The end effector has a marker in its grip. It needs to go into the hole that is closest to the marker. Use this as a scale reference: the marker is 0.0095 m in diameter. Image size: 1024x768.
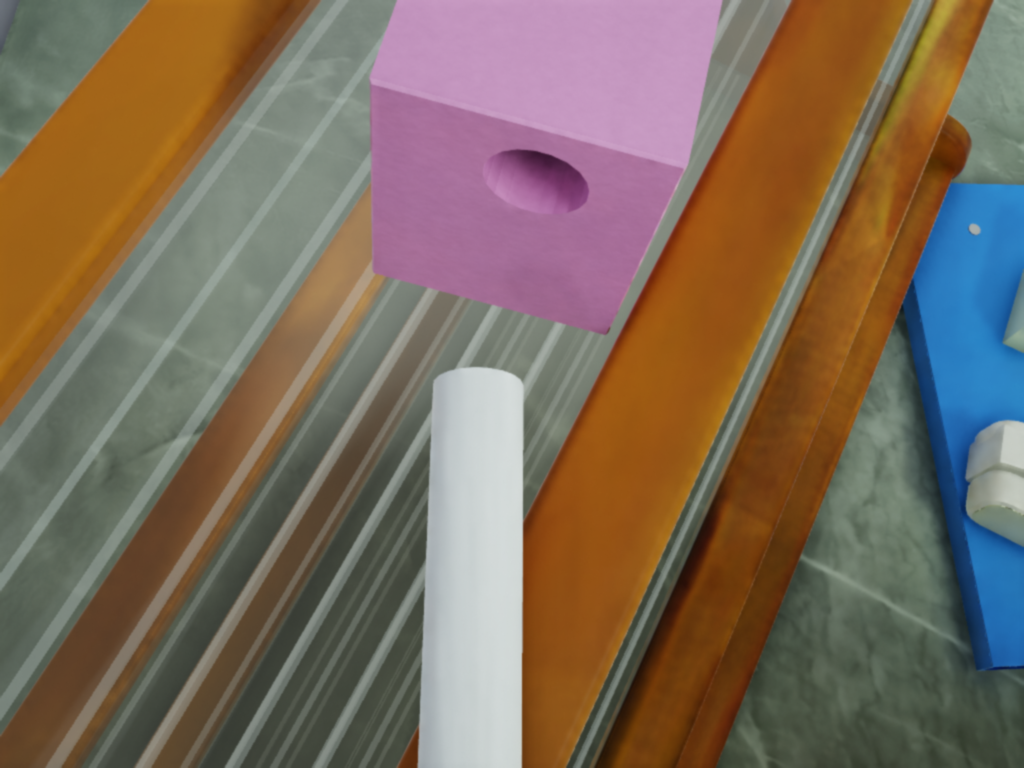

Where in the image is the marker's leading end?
[478, 385]

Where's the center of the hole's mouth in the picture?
[535, 183]

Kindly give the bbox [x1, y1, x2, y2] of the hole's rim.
[482, 149, 588, 213]

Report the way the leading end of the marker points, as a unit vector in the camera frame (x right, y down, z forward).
[0.01, -0.92, 0.39]

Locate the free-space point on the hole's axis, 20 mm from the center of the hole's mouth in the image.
[494, 336]

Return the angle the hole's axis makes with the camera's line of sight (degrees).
57.3°

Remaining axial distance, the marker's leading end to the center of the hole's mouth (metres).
0.026 m

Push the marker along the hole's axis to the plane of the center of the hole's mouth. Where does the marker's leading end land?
[533, 183]

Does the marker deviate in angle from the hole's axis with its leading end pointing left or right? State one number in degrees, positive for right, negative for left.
-12.8

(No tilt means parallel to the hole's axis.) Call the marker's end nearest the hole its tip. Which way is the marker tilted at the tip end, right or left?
Left

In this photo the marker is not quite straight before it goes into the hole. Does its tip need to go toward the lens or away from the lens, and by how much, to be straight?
Toward the lens, 2.0°

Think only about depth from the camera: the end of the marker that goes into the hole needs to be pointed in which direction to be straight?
Toward the camera

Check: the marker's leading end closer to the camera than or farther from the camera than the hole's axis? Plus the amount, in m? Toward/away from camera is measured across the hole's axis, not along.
0.000 m
